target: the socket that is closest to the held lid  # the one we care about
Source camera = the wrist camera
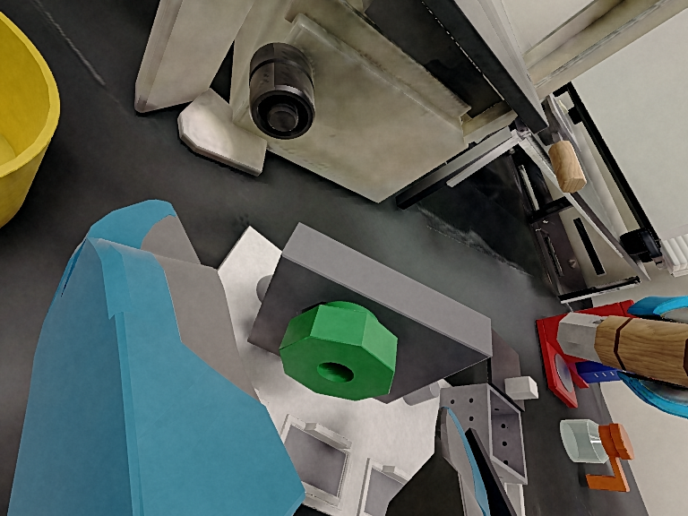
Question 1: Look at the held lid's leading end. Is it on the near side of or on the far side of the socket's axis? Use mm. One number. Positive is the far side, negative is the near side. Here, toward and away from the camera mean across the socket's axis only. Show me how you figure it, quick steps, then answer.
Leading end at (346, 322), socket at (343, 334)
Gap along the axis ≈ 4.4 mm
Pushed straight in, it lands at (349, 314)
Its miss has a component of 20.6 px to the near side
Scale that way ≈ 1.13 px/mm
Offset = 20.6 / 1.13 = 18.2 mm
=> -18.2
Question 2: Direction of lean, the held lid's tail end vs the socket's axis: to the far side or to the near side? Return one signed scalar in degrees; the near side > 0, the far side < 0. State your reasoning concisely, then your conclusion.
If it were straight, the held lid would be seen about 59° from end-on
It's seen about 54° from end-on
Its tail end leans 59 - 54 = 5° to the near side, so its leading end points to the far side
=> 5
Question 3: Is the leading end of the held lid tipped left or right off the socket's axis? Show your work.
Leading end at (346, 322)
20 mm back along its center line: (336, 365)
If it were straight, that would be at (333, 366)
The difference has a component of 3.5 px right
At about 2.63 px/mm, that's 3.5 / 2.63 = 1.3 mm
Its tail end leans asin(1.3 / 20) = 4° that way, so its leading end points left
=> left
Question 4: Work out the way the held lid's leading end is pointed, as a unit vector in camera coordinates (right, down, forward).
[0.19, -0.66, 0.73]
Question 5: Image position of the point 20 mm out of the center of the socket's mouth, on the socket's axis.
(331, 373)
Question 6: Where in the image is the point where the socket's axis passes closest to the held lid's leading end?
(341, 342)
